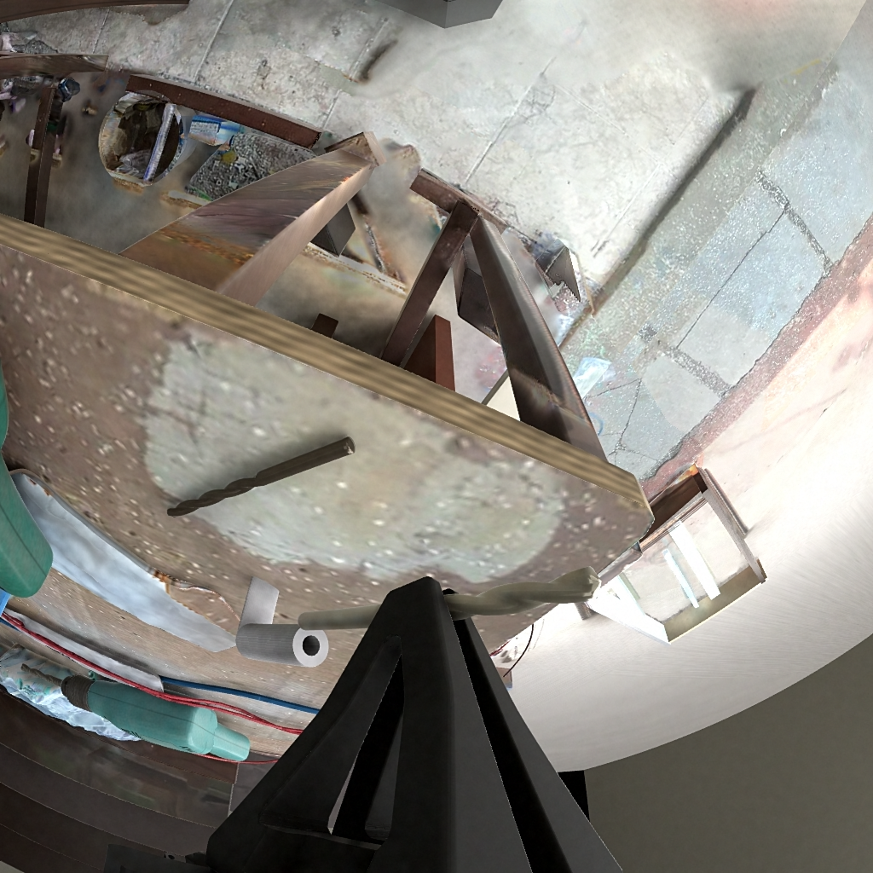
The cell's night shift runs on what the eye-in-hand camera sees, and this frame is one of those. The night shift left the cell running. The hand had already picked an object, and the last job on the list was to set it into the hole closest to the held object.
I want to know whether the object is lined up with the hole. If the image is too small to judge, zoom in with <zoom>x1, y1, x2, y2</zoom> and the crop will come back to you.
<zoom>240, 540, 360, 660</zoom>
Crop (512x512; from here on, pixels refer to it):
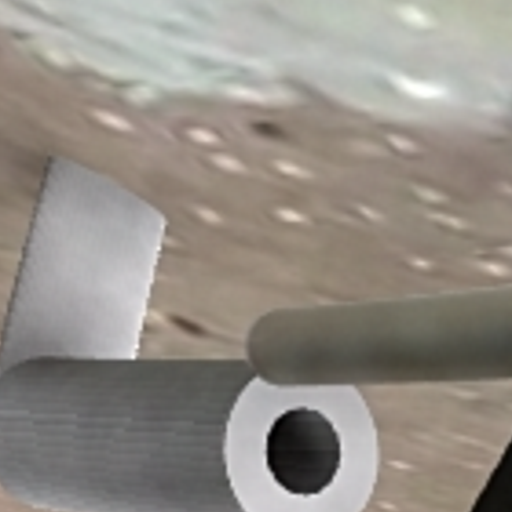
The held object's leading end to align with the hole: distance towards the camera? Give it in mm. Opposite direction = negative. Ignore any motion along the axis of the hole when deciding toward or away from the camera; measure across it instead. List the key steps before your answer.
Leading end at (279, 347), hole at (303, 451)
Gap along the axis ≈ 4.6 mm
Pushed straight in, it lands at (246, 347)
Its miss has a component of 55.2 px towards the camera
Scale that way ≈ 10.5 px/mm
Offset = 55.2 / 10.5 = 5.3 mm
So: -5.3
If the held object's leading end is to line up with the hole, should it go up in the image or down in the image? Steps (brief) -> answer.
Leading end at (279, 347), hole at (303, 451)
Gap along the axis ≈ 4.6 mm
Pushed straight in, it lands at (246, 347)
Its miss has a component of 102.6 px up in the image
Scale that way ≈ 12.36 px/mm
Offset = 102.6 / 12.36 = 8.3 mm
So: down
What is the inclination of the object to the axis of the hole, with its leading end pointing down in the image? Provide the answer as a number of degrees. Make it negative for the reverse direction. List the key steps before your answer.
Leading end at (279, 347)
20 mm back along its center line: (422, 338)
If it were straight, that would be at (443, 343)
The difference has a component of 3.9 px up in the image
At about 14.25 px/mm, that's 3.9 / 14.25 = 0.3 mm
Its rear end leans asin(0.3 / 20) = 1° that way, so its leading end points down in the image
So: 1
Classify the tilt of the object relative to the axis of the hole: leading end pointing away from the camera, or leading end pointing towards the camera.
away
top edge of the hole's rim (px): (302, 406)
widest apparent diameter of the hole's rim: 89 px
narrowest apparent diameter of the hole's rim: 75 px
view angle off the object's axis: 29 degrees
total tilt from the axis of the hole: 5 degrees
